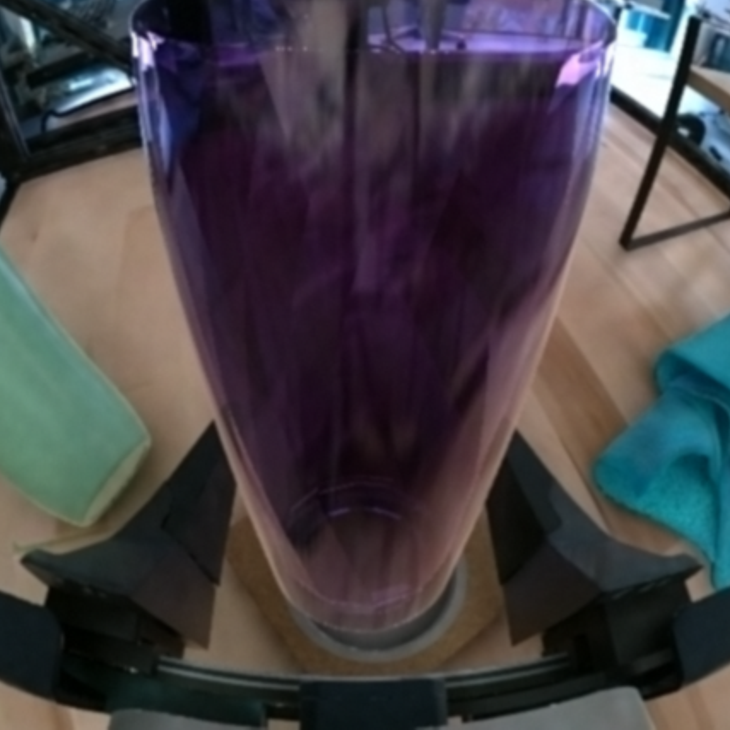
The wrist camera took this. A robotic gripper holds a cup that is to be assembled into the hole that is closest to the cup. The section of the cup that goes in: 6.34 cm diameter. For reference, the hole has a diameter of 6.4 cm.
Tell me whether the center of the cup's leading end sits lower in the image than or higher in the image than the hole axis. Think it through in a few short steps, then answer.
Bottom at [362, 556], hole at [375, 574]
Gap along the axis ≈ 18.6 mm
Pushed straight in, it lands at [361, 562]
Its miss has a component of 11.8 px toward the top of the picture
Scale that way ≈ 2.41 px/mm
Offset = 11.8 / 2.41 = 4.9 mm
Final answer: higher

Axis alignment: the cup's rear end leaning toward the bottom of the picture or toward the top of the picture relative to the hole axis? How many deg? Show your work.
Bottom at [362, 556]
50 mm back along its center line: [364, 461]
If it were straight, that would be at [365, 531]
The difference has a component of 74.5 px toward the top of the picture
At about 3.54 px/mm, that's 74.5 / 3.54 = 21.0 mm
Its rear end leans asin(21.0 / 50) = 25° that way, so its bottom points toward the bottom of the picture
Final answer: up, 25°

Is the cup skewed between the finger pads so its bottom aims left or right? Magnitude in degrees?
right, 1°

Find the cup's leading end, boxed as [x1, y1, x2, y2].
[274, 493, 449, 633]

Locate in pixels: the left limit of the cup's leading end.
[275, 553]

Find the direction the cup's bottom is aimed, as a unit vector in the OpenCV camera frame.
[-0.02, 0.92, 0.40]

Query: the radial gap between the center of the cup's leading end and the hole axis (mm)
7.2 mm
